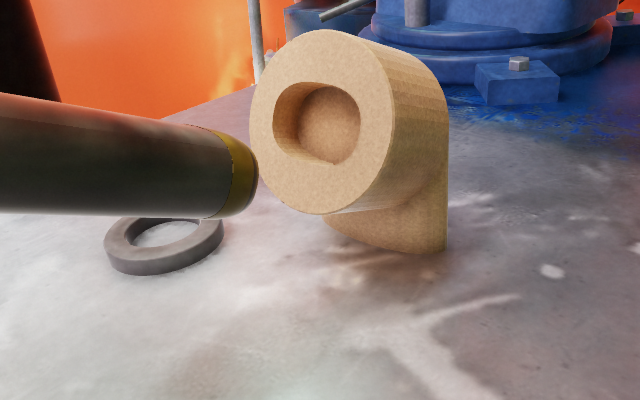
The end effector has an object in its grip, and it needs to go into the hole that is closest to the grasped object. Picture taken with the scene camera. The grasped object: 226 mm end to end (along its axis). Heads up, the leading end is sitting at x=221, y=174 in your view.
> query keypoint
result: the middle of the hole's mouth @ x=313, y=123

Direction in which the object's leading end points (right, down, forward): [0.58, 0.04, 0.81]
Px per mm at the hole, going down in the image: 3.5
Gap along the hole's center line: 31.0 mm
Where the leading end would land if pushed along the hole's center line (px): x=300, y=172
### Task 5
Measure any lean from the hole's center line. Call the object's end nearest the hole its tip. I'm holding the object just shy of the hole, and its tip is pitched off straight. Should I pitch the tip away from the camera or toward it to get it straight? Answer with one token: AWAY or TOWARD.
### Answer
TOWARD
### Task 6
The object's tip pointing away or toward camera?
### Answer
away
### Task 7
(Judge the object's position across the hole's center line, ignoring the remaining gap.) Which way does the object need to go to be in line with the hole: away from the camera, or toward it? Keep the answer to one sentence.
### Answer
It needs to go toward the camera.
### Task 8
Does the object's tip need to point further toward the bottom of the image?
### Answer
No
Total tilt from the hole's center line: 5.3 degrees
